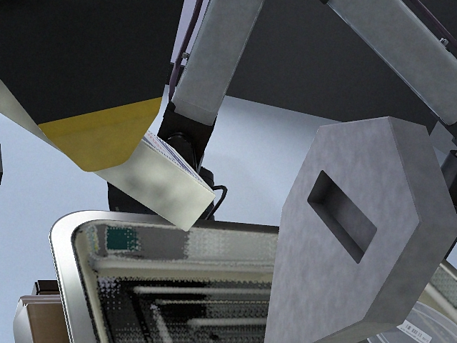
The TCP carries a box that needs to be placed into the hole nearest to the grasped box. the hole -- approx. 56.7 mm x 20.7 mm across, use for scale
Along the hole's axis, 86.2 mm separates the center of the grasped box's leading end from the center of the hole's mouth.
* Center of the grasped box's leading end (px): (180, 187)
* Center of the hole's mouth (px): (338, 213)
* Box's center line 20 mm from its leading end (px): (146, 163)
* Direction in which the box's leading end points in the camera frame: [0.67, 0.52, 0.53]
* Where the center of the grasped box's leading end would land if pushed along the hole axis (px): (338, 213)
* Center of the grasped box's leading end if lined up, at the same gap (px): (180, 187)
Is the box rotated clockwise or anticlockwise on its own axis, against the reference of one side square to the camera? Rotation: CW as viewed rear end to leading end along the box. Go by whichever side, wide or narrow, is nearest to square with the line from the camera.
Clockwise
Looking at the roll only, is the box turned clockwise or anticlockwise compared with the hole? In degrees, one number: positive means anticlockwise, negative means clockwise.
8.8
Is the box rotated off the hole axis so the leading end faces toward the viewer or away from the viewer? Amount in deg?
Away, 10.6°
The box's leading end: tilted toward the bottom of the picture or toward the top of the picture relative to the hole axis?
Down
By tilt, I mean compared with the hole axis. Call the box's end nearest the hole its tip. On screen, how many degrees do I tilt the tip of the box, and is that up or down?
22.2°, up
